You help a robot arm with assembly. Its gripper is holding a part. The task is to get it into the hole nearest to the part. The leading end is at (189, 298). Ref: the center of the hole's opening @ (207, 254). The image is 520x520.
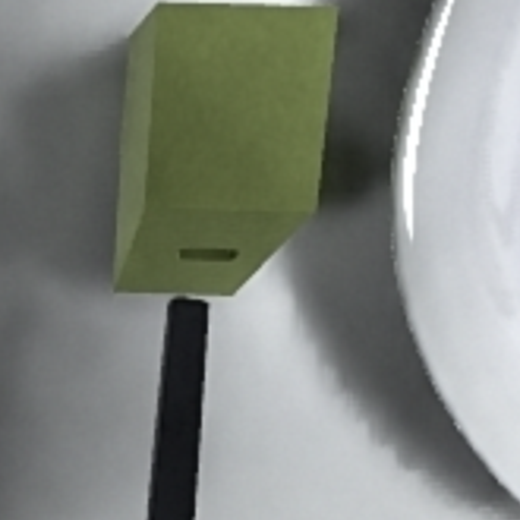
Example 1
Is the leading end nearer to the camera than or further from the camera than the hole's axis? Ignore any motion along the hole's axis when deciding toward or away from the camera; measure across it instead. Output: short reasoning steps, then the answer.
Leading end at (189, 298), hole at (207, 254)
Gap along the axis ≈ 11.8 mm
Pushed straight in, it lands at (194, 237)
Its miss has a component of 17.7 px nearer to the camera
Scale that way ≈ 1.62 px/mm
Offset = 17.7 / 1.62 = 10.9 mm
So: Nearer
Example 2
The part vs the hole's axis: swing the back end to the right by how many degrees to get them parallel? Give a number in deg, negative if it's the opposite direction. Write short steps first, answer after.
Leading end at (189, 298)
30 mm back along its center line: (177, 445)
If it were straight, that would be at (177, 445)
The difference has a component of 0.6 px to the left
At about 4.7 px/mm, that's 0.6 / 4.7 = 0.1 mm
Its back end leans asin(0.1 / 30) = 0° that way
So: 0
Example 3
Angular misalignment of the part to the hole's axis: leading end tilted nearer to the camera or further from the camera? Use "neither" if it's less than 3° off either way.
neither
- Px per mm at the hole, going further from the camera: 1.5
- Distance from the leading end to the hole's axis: 11.4 mm
